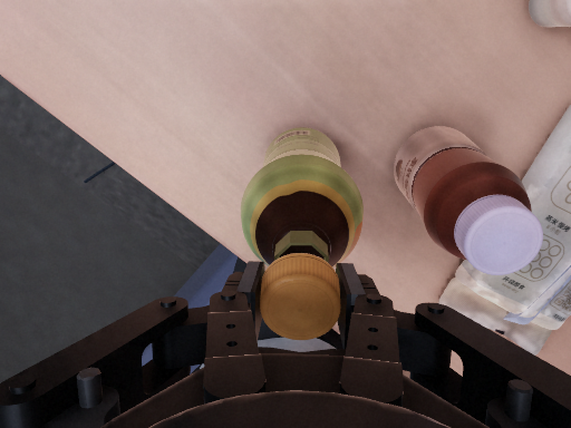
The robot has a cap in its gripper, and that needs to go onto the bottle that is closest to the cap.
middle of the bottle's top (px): (301, 267)
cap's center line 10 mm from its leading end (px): (300, 300)
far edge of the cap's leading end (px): (299, 316)
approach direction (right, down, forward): [0.04, -0.37, 0.93]
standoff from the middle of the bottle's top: 20.8 mm
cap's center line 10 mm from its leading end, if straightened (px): (300, 299)
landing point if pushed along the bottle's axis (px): (300, 261)

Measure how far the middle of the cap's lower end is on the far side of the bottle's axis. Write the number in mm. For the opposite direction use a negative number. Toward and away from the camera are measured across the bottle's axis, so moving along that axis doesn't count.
-3.1

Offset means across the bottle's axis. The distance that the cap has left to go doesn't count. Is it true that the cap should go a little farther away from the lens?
Yes

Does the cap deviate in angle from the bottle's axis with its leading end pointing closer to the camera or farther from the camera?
closer

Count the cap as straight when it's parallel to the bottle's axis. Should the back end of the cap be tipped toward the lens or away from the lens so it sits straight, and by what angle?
Toward the lens, 3°
